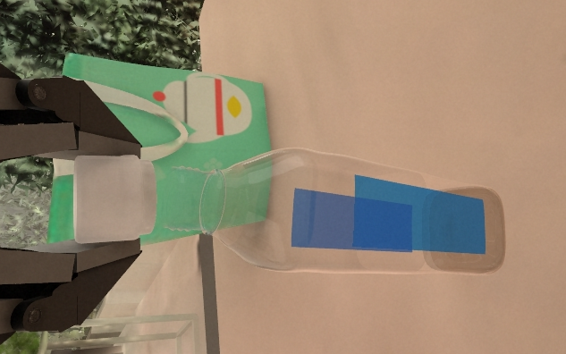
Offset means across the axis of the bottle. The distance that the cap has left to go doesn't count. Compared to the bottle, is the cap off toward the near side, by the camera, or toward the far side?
Toward the near side, 3 mm.
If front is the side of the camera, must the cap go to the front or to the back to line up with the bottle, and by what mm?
To the back, 3 mm.
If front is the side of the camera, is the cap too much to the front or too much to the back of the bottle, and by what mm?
Too much to the front, 3 mm.
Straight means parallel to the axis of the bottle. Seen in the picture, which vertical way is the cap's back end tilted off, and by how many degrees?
Down, 9°
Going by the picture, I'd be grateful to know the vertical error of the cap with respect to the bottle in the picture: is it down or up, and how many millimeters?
Down, 1 mm
